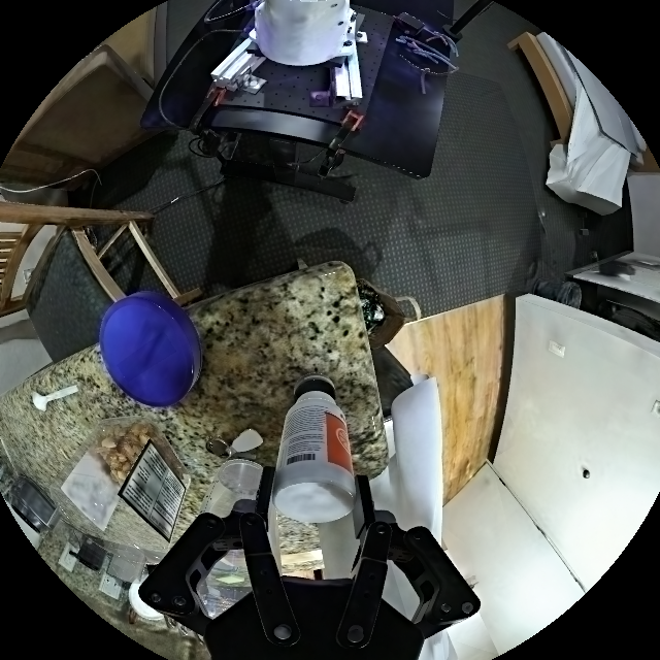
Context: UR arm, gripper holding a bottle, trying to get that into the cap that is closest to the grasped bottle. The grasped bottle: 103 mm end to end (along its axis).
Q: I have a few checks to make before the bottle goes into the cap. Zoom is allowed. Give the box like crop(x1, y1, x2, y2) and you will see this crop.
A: crop(220, 340, 410, 530)
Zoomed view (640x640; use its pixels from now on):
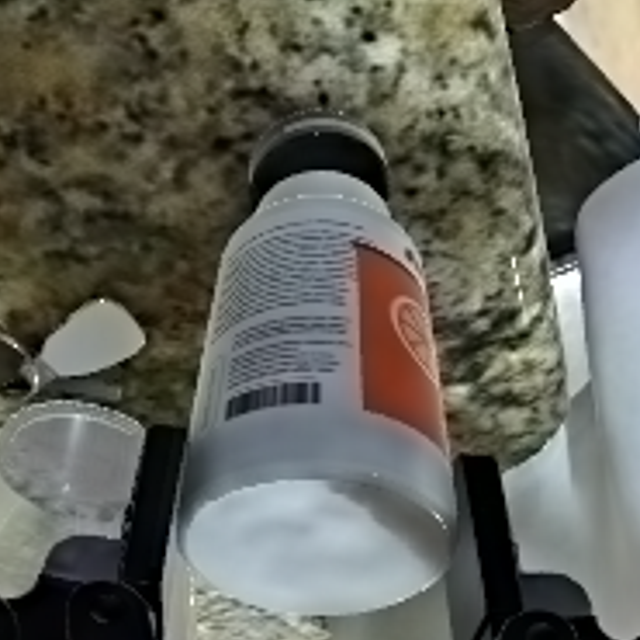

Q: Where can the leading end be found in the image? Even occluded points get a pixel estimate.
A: (322, 228)

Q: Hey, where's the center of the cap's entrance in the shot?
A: (320, 193)

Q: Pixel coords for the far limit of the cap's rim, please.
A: (328, 245)

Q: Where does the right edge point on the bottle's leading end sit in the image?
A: (390, 222)

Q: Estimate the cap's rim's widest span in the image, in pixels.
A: 132 px

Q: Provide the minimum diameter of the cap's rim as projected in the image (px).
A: 109 px

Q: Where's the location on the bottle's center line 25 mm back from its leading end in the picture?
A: (321, 286)

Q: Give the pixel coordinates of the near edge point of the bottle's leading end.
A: (314, 171)

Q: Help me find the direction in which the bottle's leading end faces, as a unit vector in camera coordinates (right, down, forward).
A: [-0.03, -0.30, 0.95]

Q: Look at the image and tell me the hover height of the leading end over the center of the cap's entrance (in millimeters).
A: 12.7 mm

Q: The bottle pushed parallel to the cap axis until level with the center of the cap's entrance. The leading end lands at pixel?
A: (318, 202)

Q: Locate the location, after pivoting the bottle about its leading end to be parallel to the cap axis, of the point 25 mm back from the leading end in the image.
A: (331, 287)

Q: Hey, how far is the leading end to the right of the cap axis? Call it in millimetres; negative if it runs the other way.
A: -0.9

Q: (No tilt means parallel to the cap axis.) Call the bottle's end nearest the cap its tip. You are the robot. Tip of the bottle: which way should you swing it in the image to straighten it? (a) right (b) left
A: b

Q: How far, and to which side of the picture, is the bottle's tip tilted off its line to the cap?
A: 6° to the right

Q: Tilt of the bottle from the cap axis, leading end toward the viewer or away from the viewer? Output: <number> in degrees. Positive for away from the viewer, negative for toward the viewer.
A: 1

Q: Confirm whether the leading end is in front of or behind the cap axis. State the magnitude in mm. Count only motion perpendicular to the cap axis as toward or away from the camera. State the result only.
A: behind, 3.1 mm
